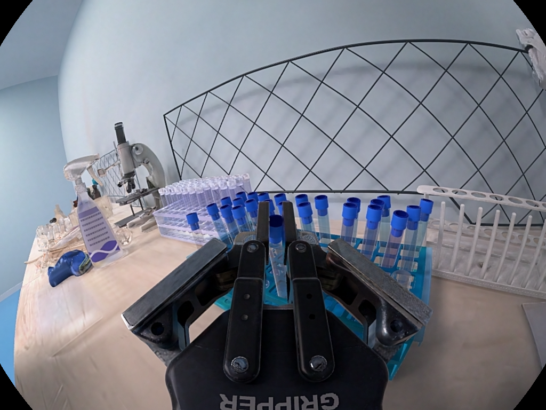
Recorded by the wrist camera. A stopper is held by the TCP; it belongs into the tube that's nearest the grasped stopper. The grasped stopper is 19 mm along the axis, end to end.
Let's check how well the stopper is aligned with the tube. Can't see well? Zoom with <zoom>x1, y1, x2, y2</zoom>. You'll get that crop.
<zoom>230, 170, 330, 270</zoom>
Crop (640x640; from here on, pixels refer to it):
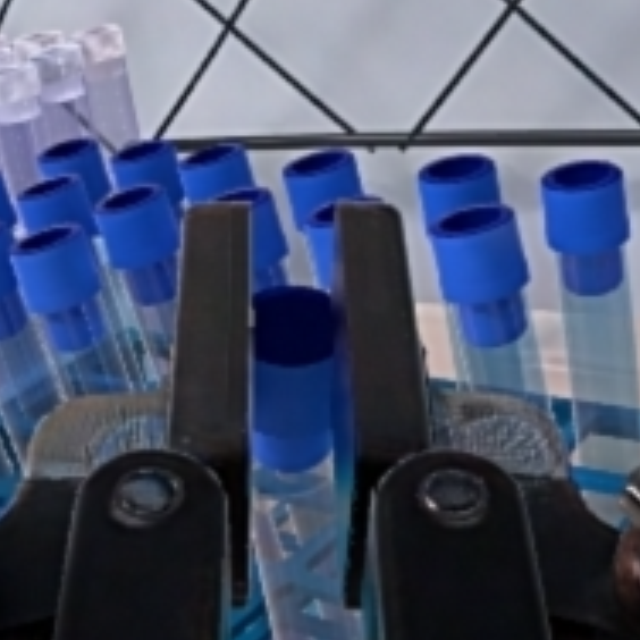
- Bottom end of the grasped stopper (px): [290, 445]
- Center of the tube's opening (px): [291, 473]
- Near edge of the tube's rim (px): [295, 494]
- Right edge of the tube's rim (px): [333, 465]
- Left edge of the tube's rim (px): [249, 481]
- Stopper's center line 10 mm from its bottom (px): [290, 383]
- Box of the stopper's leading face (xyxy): [246, 414, 333, 477]
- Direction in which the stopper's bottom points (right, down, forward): [0.00, 0.79, 0.61]
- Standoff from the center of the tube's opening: 3.9 mm
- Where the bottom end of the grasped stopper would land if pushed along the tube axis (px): [295, 474]
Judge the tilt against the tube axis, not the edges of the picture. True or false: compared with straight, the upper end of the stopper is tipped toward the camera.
True
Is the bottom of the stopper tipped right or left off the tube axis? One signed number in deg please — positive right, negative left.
-7
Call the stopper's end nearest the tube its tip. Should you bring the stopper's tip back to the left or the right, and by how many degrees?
The right, 7°
